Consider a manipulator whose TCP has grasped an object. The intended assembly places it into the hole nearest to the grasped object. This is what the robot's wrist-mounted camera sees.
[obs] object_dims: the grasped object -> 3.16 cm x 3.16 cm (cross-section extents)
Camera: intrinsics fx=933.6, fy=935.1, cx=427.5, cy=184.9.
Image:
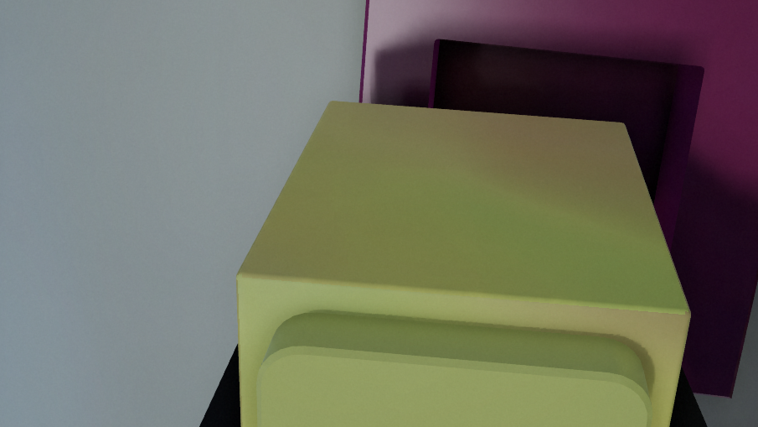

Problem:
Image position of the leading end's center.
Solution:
[465, 243]

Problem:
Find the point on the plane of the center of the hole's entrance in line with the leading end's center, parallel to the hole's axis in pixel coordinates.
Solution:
[469, 200]

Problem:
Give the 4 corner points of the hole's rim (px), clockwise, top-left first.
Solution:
[434, 38], [705, 66], [658, 312], [411, 284]

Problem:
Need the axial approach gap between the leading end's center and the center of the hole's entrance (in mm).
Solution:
15

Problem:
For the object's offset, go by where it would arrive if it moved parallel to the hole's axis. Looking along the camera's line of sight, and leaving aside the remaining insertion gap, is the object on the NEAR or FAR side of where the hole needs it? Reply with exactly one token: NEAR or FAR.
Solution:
FAR

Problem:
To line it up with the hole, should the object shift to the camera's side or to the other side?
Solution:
the camera's side

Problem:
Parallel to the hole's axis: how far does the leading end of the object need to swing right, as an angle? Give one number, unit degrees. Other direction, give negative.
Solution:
-1

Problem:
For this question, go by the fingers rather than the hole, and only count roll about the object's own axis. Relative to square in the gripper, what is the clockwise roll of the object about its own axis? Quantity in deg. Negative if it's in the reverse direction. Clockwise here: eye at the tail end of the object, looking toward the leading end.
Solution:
8

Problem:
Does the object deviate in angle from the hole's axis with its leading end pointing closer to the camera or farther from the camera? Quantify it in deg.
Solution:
5 deg closer

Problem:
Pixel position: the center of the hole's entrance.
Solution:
[551, 180]

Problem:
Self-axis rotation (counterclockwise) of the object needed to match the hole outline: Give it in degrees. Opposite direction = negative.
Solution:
-2

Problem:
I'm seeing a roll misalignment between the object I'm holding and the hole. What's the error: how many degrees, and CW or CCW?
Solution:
2° CCW
